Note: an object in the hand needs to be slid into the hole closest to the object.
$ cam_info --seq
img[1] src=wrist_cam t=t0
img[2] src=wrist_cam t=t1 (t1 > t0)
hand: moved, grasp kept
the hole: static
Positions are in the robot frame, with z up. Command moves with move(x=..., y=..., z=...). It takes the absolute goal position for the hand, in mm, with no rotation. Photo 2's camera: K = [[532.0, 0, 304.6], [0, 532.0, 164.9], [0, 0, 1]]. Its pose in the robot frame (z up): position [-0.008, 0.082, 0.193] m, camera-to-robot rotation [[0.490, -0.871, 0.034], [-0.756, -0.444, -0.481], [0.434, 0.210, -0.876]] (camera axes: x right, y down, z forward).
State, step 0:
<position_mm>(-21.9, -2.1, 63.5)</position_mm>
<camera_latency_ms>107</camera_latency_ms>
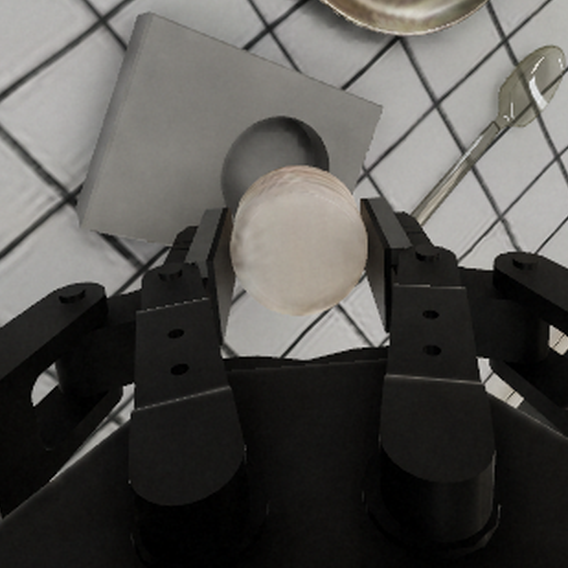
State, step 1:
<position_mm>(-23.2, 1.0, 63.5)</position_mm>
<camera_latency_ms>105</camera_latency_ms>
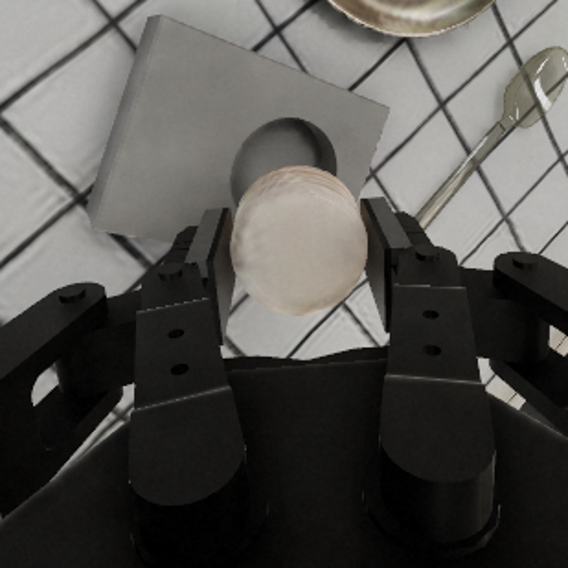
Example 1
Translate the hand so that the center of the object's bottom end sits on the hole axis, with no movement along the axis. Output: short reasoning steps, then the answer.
Now at (-23.2, 1.0, 63.5)
Move by (11.3, -4.5, 0.0)
x: -23.2 + 11.3 = -11.9
y: 1.0 - 4.5 = -3.5
z: 63.5 + 0.0 = 63.5
=> move(x=-11.9, y=-3.5, z=63.5)
